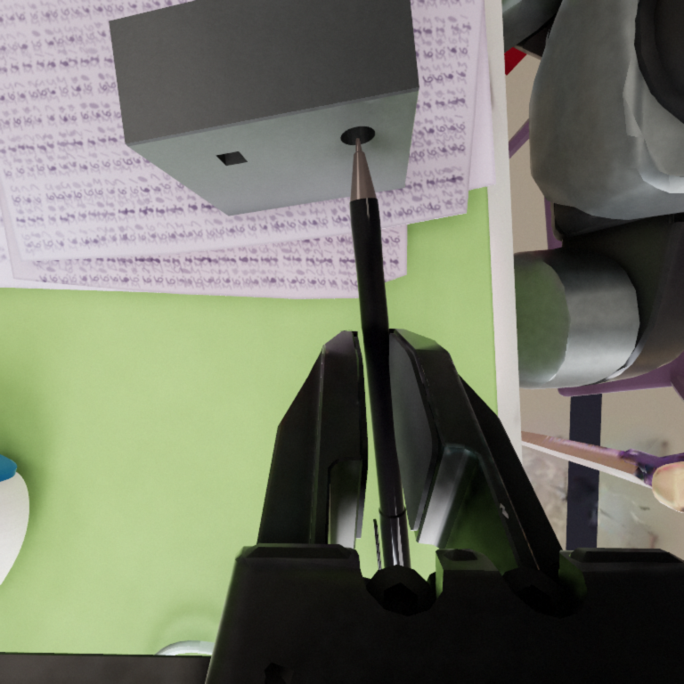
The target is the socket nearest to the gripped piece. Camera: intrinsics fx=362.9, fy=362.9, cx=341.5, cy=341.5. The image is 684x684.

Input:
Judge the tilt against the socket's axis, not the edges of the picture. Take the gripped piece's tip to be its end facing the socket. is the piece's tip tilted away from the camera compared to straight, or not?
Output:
no
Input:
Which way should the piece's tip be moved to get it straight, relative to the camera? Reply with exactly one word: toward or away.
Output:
away
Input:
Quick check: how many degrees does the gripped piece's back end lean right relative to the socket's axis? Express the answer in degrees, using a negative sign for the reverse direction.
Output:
-1
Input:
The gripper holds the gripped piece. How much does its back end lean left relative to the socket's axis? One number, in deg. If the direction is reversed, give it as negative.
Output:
+1
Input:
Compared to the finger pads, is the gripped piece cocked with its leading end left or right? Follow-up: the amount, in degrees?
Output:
Left, 7°
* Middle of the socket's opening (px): (357, 136)
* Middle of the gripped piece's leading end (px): (357, 137)
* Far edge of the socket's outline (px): (358, 144)
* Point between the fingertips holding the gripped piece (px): (376, 336)
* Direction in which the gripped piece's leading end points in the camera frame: [-0.11, -0.98, -0.17]
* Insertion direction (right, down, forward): [-0.11, -0.99, -0.04]
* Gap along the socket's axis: 1.6 mm
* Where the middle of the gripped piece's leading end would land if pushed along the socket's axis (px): (356, 131)
